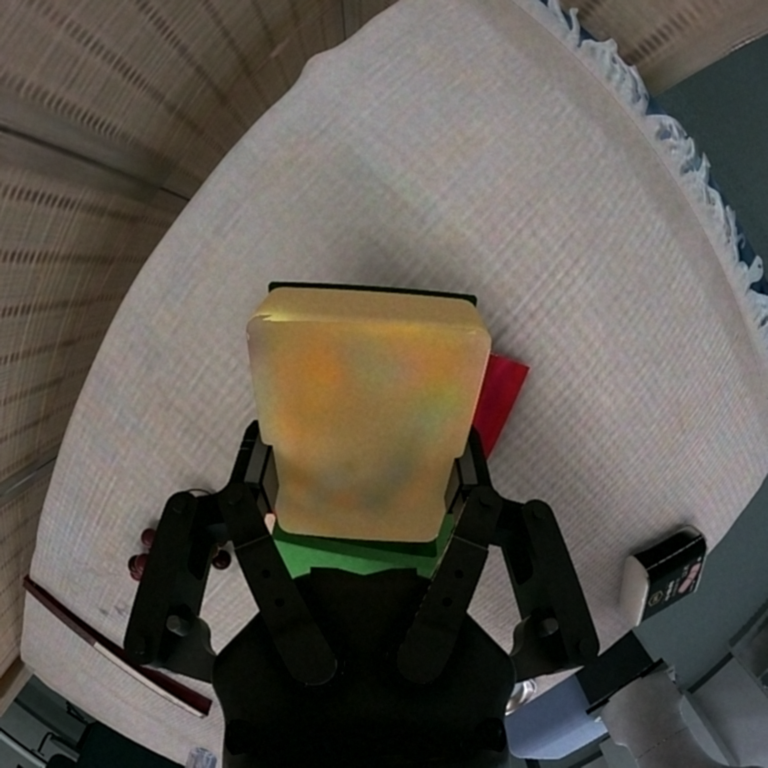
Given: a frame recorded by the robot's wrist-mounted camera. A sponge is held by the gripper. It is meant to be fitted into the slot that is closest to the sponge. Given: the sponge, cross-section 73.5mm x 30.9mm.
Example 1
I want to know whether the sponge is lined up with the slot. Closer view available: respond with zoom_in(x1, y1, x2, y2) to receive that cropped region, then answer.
zoom_in(90, 210, 560, 680)
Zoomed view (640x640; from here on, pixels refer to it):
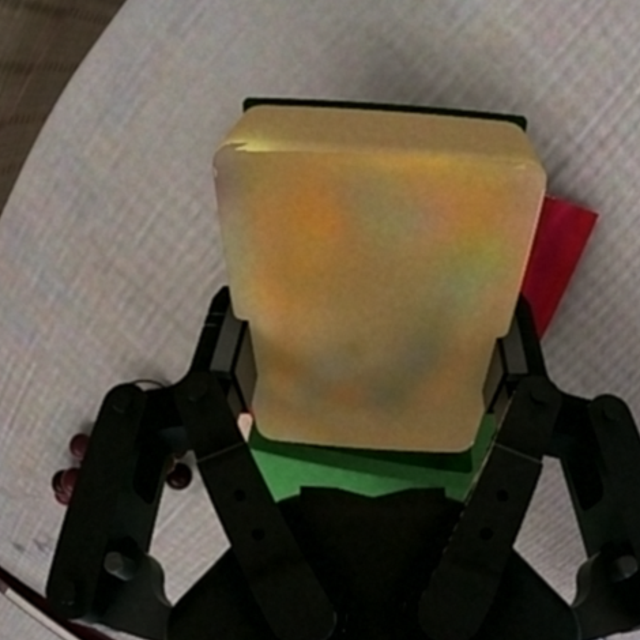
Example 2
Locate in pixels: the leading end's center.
[366, 415]
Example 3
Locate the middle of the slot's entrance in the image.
[383, 426]
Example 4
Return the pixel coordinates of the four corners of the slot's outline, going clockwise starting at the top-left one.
[296, 374], [467, 410], [473, 474], [284, 440]
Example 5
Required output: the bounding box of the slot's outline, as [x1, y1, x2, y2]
[284, 374, 473, 474]
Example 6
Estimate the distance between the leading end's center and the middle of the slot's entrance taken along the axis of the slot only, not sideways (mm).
19.6 mm
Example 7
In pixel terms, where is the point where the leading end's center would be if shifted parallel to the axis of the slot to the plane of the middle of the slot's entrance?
[353, 442]
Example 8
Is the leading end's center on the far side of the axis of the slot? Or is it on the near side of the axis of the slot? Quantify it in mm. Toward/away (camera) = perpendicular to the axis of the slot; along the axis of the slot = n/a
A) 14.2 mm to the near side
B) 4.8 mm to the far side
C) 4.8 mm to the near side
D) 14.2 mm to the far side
A
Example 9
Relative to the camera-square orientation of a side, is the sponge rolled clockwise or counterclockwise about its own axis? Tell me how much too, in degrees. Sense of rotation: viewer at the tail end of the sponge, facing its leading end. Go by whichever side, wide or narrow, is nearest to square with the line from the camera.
clockwise, 1 degree
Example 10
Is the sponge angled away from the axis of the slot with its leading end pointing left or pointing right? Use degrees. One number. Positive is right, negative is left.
+13
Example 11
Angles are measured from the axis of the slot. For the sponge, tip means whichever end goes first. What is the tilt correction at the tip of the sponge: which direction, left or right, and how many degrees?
Left, 13°
